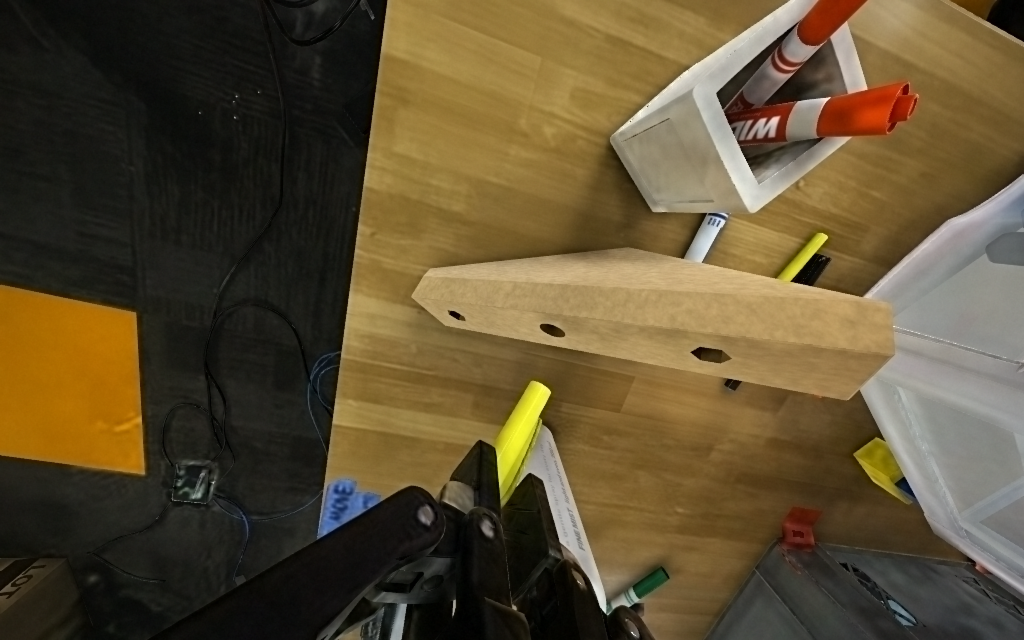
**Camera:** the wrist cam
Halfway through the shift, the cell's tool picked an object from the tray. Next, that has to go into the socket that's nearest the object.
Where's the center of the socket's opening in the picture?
(552, 330)

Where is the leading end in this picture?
(540, 387)

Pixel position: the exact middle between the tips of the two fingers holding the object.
(495, 476)

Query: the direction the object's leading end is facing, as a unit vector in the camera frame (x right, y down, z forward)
[0.51, -0.76, 0.41]

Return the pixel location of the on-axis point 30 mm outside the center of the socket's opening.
(531, 384)

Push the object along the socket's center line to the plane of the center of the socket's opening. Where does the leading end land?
(562, 329)

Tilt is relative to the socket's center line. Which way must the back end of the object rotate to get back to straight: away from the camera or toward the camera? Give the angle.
Away from the camera, 4.5°

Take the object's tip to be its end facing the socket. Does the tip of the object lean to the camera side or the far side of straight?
It leans to the far side, by 4.5°.

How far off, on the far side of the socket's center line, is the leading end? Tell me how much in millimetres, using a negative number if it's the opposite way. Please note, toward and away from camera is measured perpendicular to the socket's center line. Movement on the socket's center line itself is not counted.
-6.2

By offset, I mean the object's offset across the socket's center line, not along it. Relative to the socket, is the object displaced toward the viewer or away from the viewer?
Toward the viewer

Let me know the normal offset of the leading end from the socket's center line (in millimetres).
7.7 mm
